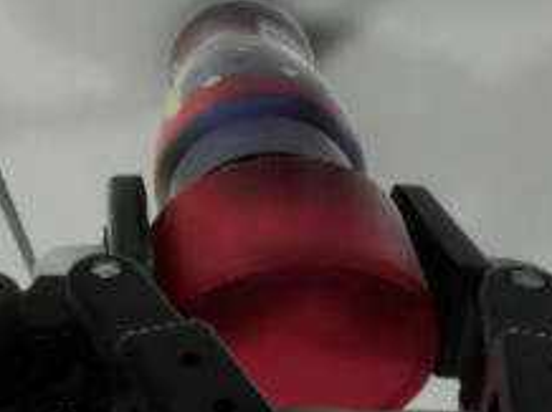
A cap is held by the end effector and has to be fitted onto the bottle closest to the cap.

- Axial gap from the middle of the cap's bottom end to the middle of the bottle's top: 6.1 mm
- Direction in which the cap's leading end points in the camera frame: [0.01, -0.59, 0.80]
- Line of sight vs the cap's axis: 44°
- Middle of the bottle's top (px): [268, 243]
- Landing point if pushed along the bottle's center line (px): [268, 242]
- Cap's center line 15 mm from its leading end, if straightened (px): [278, 303]
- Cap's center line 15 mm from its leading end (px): [280, 315]
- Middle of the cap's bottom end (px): [270, 258]
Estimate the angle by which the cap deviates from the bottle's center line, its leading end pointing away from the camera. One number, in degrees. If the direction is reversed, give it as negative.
-11
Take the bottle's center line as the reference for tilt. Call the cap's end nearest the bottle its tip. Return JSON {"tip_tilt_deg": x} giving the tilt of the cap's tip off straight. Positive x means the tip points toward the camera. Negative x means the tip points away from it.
{"tip_tilt_deg": 11}
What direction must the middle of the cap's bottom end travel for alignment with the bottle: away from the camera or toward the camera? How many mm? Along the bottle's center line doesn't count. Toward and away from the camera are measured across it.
Away, 0.4 mm
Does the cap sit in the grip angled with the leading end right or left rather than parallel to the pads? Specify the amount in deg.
Right, 1°
